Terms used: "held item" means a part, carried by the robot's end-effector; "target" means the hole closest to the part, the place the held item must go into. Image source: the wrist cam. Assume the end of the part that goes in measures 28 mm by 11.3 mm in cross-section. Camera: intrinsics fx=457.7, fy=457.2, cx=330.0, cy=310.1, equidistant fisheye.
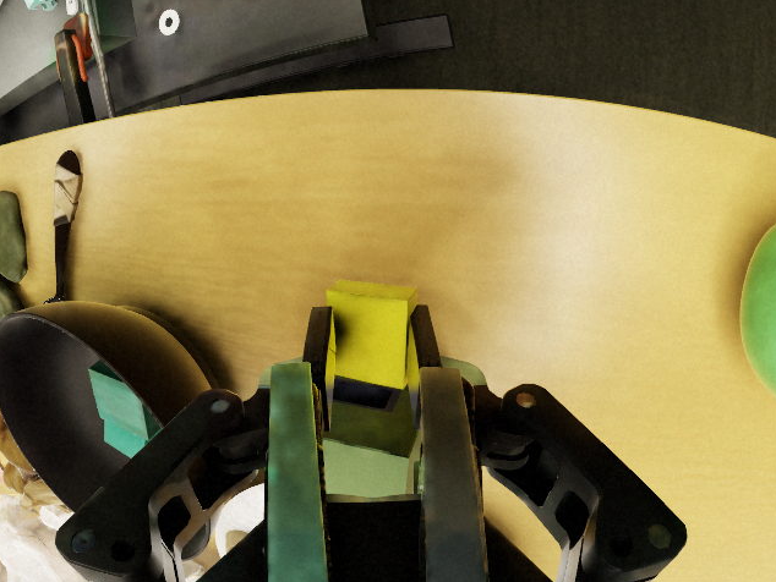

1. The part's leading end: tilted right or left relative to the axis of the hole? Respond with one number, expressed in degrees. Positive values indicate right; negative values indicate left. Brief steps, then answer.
Leading end at (371, 374)
30 mm back along its center line: (371, 296)
If it were straight, that would be at (372, 297)
The difference has a component of 1.1 px left
At about 3.07 px/mm, that's 1.1 / 3.07 = 0.4 mm
Its back end leans asin(0.4 / 30) = 1° that way, so its leading end points right
Answer: 1
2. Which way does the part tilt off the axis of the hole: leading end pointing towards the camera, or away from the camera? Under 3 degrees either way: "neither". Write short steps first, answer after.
Leading end at (371, 374)
30 mm back along its center line: (371, 296)
If it were straight, that would be at (372, 297)
The difference has a component of 0.9 px away from the camera
At about 1.21 px/mm, that's 0.9 / 1.21 = 0.7 mm
Its back end leans asin(0.7 / 30) = 1° that way, so its leading end points towards the camera
Answer: neither
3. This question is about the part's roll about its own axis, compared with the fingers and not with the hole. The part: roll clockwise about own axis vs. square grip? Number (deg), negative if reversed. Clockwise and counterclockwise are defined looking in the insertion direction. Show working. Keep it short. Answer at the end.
Across its leading end, its midline runs from (336, 367) to (408, 382)
Square in the fingers, that would run from (332, 375) to (410, 374)
So it's rolled about 24° clockwise
Answer: 24
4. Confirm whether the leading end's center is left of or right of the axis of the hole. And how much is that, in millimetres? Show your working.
Leading end at (371, 374), hole at (352, 392)
Gap along the axis ≈ 12.9 mm
Pushed straight in, it lands at (371, 404)
Its miss has a component of 19.1 px right
Scale that way ≈ 2.66 px/mm
Offset = 19.1 / 2.66 = 7.2 mm
Answer: 7.2 mm right
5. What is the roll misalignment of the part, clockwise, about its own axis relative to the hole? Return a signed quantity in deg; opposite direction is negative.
5
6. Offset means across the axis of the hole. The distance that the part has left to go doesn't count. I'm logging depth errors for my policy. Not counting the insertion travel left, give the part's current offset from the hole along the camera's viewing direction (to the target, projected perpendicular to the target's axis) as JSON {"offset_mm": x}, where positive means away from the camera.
{"offset_mm": -7.3}
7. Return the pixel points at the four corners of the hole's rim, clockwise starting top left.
(323, 377), (393, 390), (384, 409), (310, 394)
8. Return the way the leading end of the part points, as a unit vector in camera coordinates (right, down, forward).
[0.04, 0.92, 0.40]
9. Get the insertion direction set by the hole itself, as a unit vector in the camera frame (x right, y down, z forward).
[0.03, 0.91, 0.42]
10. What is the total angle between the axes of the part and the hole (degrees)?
2
